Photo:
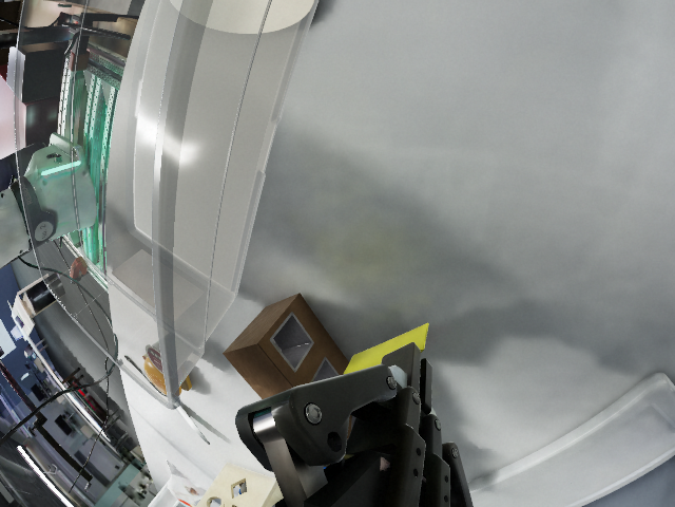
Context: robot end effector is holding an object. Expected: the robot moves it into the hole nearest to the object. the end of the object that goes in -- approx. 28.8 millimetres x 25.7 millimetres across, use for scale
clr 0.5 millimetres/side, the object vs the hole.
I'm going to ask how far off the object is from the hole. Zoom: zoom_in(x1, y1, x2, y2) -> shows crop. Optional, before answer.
zoom_in(240, 257, 490, 507)
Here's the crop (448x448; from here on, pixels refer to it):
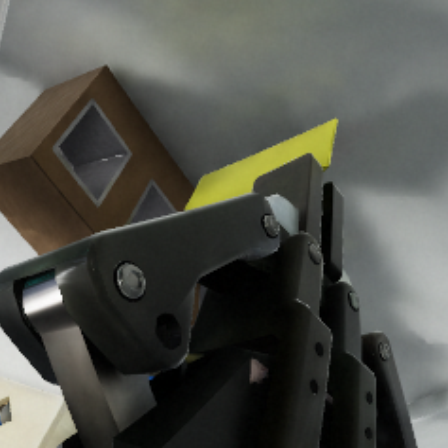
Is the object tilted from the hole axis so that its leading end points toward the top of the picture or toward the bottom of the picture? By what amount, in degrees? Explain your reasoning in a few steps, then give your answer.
Leading end at [208, 222]
50 mm back along its center line: [326, 180]
If it were straight, that would be at [331, 196]
The difference has a component of 16.5 px toward the top of the picture
At about 2.93 px/mm, that's 16.5 / 2.93 = 5.6 mm
Its back end leans asin(5.6 / 50) = 6° that way, so its leading end points toward the bottom of the picture
=> 6° down
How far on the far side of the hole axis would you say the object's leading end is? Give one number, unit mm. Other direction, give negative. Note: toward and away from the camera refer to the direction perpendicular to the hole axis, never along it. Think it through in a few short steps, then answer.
Leading end at [208, 222], hole at [156, 229]
Gap along the axis ≈ 33.4 mm
Pushed straight in, it lands at [141, 233]
Its miss has a component of 14.9 px to the near side
Scale that way ≈ 1.55 px/mm
Offset = 14.9 / 1.55 = 9.6 mm
=> -9.6
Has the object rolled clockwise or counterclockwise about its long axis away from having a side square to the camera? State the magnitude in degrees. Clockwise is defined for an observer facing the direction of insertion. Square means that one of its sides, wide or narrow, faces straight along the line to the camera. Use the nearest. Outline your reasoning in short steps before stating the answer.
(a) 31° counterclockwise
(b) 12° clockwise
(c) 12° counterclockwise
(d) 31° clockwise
Across its leading end, its midline runs from [190, 197] to [226, 245]
Square to the camera, that would run from [198, 191] to [218, 253]
So it's rolled about 31° counterclockwise
=> a
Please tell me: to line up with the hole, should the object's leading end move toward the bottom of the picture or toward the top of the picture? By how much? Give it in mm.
0.7 mm up
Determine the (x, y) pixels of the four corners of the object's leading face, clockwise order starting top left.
[201, 175], [236, 221], [215, 270], [176, 221]
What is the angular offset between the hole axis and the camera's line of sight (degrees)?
51
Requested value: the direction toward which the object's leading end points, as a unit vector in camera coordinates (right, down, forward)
[-0.75, 0.47, 0.46]
